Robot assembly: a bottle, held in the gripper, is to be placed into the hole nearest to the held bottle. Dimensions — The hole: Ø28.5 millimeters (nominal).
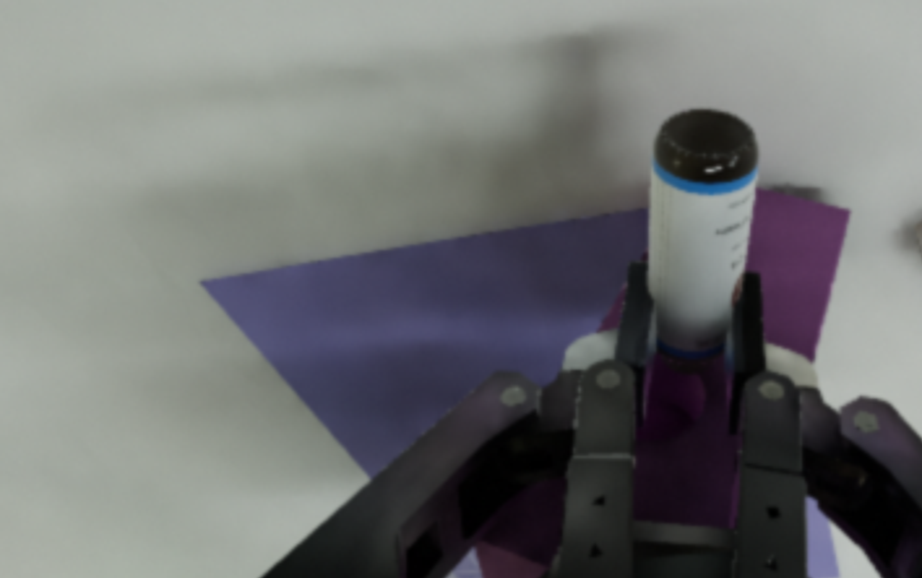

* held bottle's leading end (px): (688, 351)
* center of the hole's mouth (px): (652, 394)
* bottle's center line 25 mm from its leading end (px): (694, 286)
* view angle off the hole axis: 36.9°
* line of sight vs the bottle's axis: 40.4°
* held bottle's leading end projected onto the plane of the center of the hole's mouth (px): (687, 368)
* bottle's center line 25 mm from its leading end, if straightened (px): (693, 286)
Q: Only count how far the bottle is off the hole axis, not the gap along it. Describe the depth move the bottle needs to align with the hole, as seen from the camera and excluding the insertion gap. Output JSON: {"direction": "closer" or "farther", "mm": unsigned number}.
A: {"direction": "closer", "mm": 9}
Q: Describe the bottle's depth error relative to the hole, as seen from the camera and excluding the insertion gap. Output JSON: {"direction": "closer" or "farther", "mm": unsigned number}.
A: {"direction": "farther", "mm": 9}
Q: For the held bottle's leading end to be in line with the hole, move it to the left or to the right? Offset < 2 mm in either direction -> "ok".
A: left
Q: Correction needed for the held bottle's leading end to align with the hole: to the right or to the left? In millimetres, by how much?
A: 9 mm left
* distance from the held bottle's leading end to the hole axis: 13 mm
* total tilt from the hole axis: 0.6°
